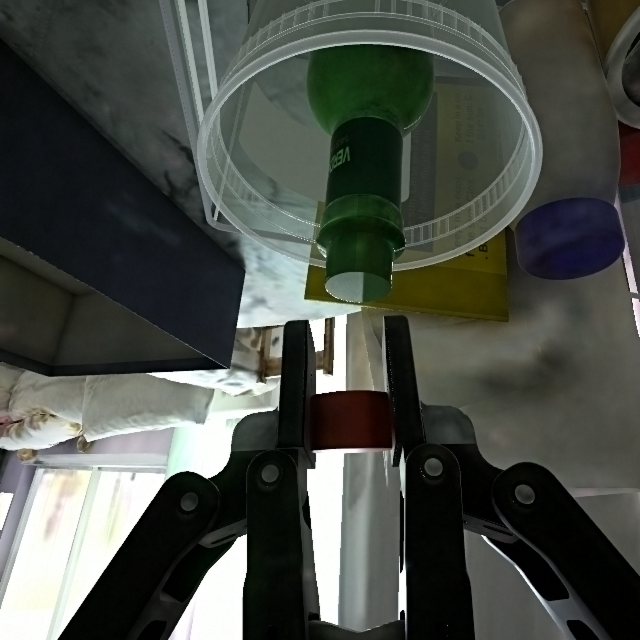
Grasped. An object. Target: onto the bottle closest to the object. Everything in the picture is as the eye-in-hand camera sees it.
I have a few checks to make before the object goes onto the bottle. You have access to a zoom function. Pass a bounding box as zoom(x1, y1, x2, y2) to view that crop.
zoom(200, 170, 530, 500)
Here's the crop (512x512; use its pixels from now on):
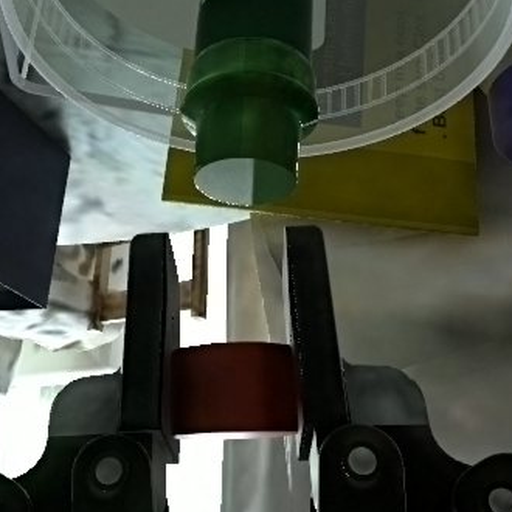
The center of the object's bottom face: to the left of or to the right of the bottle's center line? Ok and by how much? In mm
0.6 mm left
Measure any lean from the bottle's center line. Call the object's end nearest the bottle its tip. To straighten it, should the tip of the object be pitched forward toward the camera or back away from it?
The tip should be pitched back away from the camera.
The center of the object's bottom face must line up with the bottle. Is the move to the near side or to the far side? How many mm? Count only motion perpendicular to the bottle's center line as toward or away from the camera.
1.9 mm to the near side
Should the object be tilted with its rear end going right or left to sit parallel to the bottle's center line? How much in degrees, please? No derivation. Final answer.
6.5° left
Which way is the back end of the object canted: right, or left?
It's canted right.
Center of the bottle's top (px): (245, 183)
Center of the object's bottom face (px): (231, 352)
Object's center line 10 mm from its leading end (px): (234, 410)
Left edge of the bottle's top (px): (192, 180)
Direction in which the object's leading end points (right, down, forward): [-0.03, -0.95, 0.32]
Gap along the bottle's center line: 33.2 mm
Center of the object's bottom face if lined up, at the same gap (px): (234, 350)
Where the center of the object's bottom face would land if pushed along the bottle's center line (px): (242, 187)
